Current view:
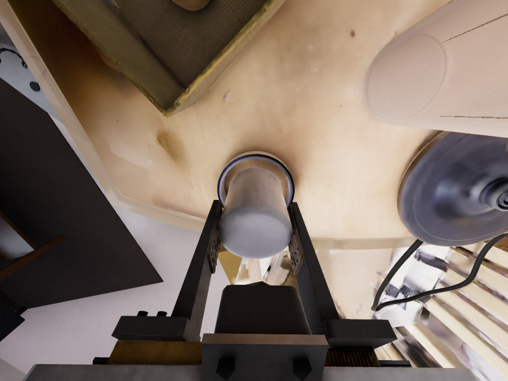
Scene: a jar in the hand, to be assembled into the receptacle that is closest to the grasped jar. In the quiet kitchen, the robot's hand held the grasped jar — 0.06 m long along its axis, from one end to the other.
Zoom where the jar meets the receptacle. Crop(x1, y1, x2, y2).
crop(170, 110, 330, 270)
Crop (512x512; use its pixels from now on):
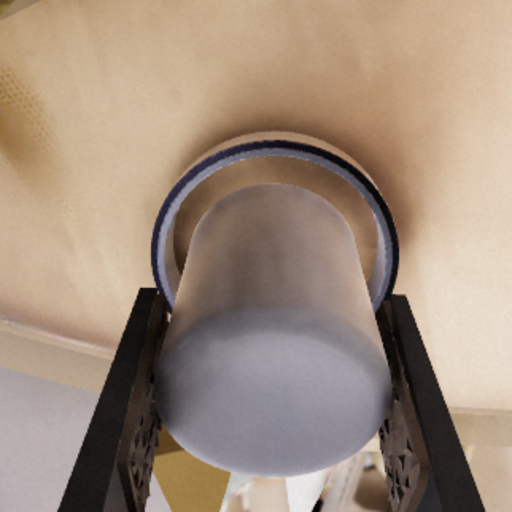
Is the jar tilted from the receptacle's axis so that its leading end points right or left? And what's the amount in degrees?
left, 1°
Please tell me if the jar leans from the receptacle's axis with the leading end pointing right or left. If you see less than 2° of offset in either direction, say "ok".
ok
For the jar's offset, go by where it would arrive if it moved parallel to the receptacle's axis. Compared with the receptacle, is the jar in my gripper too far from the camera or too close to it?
It's too close to the camera.
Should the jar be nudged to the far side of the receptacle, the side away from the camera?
Yes
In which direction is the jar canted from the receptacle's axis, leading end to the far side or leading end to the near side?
near side
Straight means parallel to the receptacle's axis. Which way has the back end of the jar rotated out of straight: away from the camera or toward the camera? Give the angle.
Away from the camera, 10°
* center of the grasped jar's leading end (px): (272,256)
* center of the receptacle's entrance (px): (274,264)
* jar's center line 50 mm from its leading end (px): (272,376)
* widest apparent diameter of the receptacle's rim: 220 px
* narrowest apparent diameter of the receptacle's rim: 201 px
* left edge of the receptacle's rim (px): (164,259)
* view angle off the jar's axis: 33°
